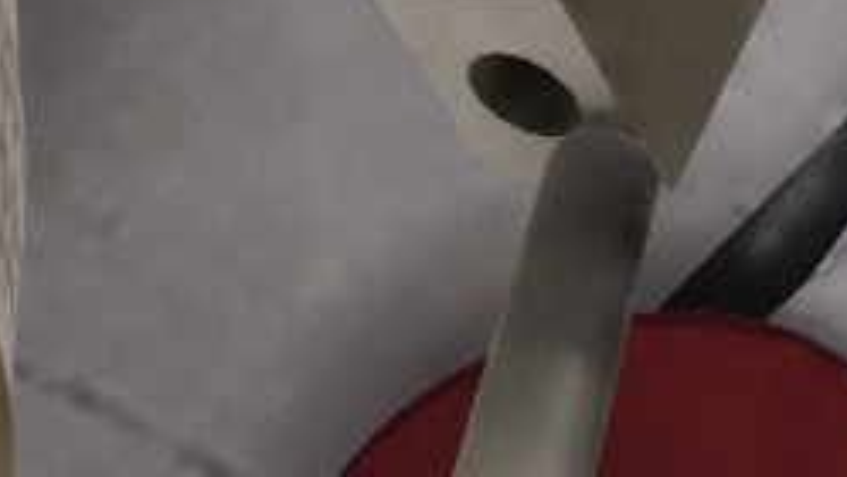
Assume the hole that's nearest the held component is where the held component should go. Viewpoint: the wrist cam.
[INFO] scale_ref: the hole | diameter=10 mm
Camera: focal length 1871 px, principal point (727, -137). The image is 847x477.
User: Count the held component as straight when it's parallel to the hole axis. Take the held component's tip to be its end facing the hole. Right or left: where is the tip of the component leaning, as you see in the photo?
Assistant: left
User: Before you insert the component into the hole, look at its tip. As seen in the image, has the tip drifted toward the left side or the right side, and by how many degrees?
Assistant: The left side, 9 degrees
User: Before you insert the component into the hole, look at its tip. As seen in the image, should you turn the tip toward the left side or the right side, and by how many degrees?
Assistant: The right side, 9 degrees
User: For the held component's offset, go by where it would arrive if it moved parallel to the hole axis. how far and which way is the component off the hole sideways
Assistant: 8 mm right
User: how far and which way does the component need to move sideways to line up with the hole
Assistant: 8 mm left
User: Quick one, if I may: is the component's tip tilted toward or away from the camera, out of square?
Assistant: Away
